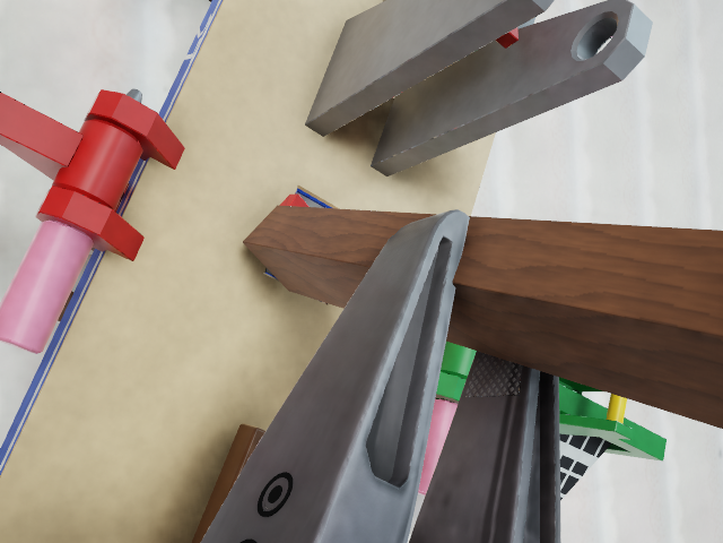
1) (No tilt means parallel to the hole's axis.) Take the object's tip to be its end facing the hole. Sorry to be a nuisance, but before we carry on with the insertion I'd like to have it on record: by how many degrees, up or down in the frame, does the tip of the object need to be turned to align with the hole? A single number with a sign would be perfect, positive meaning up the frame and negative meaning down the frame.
-10°
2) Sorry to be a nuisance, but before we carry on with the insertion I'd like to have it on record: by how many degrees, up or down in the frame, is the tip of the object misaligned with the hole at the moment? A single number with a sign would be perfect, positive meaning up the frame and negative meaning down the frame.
+10°
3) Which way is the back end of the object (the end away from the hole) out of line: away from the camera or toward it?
Toward it
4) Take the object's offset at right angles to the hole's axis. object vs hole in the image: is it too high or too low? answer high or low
high
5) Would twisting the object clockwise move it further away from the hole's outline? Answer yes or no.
Yes
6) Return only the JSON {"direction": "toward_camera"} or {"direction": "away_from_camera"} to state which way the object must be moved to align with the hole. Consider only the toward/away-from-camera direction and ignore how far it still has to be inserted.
{"direction": "away_from_camera"}
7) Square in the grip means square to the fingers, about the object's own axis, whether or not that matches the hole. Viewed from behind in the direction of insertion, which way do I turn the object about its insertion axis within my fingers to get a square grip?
Anticlockwise
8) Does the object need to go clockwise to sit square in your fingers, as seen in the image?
No
